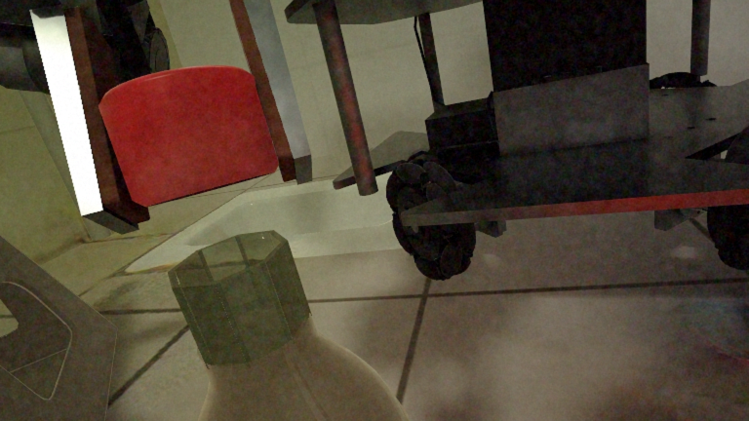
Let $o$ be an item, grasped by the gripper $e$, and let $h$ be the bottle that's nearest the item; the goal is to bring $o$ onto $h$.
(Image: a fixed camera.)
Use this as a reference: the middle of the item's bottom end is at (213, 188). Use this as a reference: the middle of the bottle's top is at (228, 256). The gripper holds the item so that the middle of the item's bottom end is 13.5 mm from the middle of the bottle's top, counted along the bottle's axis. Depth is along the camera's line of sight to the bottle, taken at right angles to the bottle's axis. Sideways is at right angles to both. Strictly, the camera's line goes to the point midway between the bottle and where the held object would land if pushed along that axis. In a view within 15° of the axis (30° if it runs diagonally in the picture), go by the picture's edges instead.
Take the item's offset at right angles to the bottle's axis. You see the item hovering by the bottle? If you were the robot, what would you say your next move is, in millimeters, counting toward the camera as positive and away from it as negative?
+7.1 mm
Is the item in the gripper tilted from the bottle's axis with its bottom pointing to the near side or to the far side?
Near side
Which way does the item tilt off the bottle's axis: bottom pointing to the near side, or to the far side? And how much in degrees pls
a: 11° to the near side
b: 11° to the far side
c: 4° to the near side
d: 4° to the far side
a
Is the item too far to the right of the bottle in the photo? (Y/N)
Y
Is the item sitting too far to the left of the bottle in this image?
No
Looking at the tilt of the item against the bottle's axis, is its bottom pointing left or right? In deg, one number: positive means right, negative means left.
-2
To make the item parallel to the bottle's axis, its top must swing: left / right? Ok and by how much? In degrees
Left, 2°
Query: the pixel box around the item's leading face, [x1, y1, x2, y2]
[138, 170, 280, 209]
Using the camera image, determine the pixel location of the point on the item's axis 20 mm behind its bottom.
(184, 99)
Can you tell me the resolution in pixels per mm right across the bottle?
5.0
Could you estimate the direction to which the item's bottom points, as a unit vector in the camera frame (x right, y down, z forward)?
[0.26, 0.96, 0.13]
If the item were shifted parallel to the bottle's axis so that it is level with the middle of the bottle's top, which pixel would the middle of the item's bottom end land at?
(233, 243)
